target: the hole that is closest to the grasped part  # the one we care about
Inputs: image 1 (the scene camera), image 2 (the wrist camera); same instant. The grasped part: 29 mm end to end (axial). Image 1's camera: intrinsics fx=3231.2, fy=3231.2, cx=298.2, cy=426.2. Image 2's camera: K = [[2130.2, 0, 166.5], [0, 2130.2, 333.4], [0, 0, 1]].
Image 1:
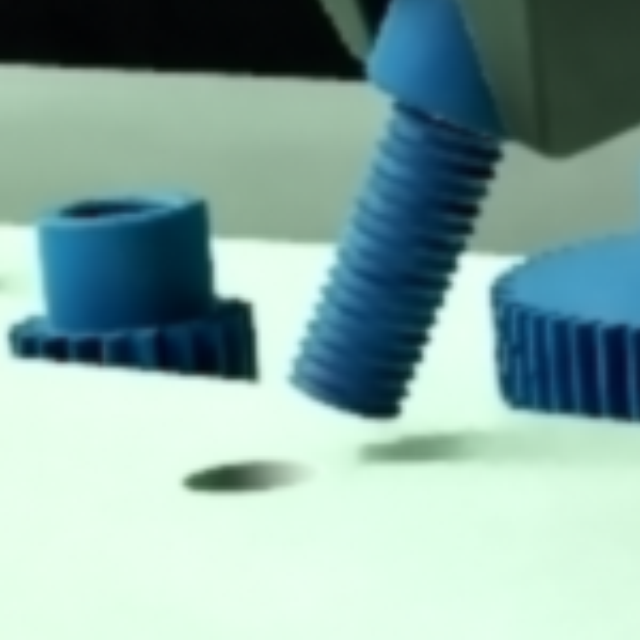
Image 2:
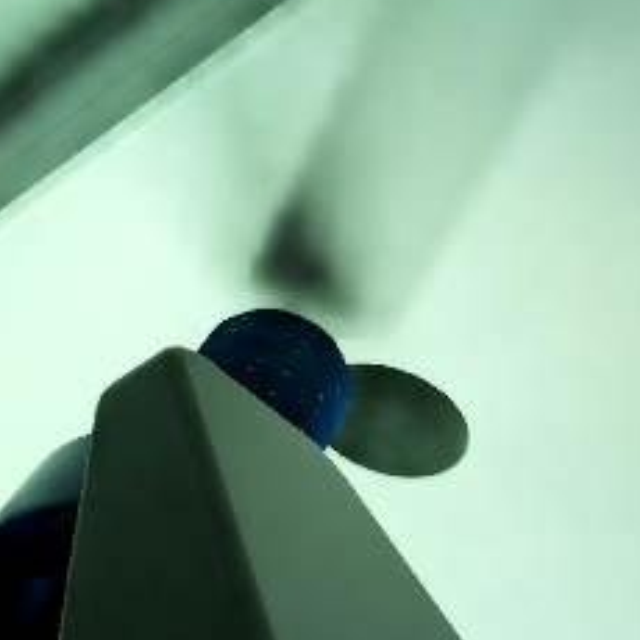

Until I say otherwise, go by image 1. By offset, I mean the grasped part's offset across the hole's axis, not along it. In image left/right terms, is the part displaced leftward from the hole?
No
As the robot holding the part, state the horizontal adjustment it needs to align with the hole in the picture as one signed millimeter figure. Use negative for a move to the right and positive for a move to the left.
+6.3 mm
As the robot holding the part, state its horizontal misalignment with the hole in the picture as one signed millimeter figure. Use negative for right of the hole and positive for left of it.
-6.3 mm
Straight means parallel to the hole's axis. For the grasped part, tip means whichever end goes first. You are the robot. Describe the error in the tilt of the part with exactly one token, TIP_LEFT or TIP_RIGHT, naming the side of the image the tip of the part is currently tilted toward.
TIP_LEFT
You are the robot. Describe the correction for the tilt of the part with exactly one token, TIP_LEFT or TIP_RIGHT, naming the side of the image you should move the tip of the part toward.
TIP_RIGHT
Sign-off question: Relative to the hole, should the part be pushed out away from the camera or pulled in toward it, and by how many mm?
In toward the camera, 4.7 mm
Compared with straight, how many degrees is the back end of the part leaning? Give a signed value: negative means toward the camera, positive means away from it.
-3°
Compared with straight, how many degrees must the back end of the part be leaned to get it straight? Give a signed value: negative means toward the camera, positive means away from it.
+3°
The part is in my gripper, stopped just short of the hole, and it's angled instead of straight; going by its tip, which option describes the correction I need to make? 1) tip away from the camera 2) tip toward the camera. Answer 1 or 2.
2
